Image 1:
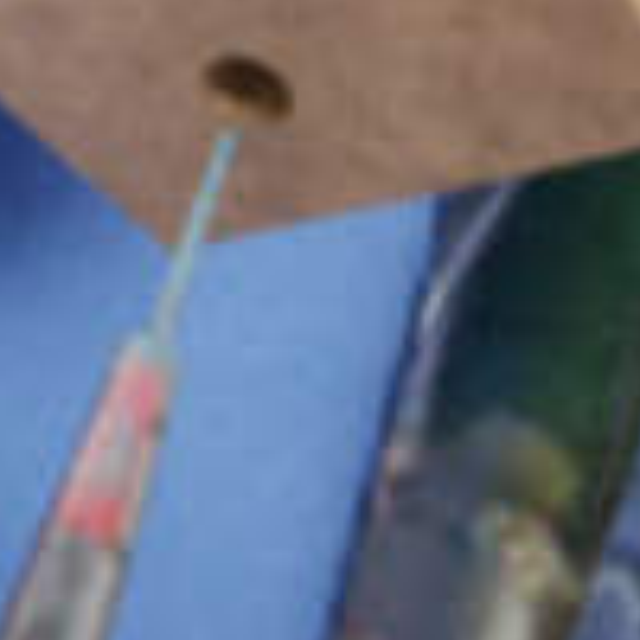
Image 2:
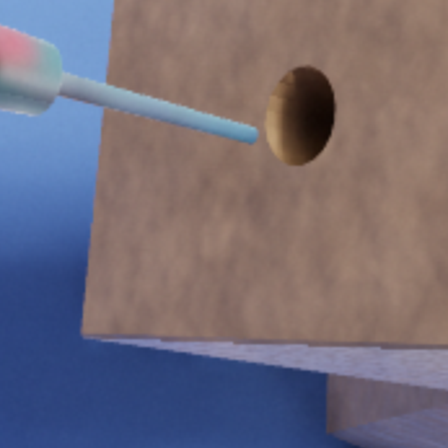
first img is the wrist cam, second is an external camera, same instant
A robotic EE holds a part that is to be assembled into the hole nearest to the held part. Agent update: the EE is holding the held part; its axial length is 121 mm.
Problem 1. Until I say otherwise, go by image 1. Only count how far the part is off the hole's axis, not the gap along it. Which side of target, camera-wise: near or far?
Far.
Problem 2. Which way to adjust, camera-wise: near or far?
Near.
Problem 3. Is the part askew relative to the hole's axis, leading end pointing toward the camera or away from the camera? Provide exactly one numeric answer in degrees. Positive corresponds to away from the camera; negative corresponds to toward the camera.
+1
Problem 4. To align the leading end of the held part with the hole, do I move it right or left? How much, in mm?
0 mm
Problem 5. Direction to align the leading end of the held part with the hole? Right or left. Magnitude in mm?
0 mm
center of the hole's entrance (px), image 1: [248, 90]
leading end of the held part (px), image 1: [229, 136]
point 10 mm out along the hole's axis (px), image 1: [209, 200]
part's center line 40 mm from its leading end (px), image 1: [52, 636]
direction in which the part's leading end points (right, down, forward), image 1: [0.34, -0.86, 0.37]
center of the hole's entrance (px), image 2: [300, 115]
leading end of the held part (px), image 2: [251, 135]
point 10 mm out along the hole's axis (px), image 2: [196, 88]
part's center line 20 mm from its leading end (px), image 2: [30, 76]
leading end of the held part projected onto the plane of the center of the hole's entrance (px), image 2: [275, 141]
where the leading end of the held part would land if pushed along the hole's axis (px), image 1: [238, 112]
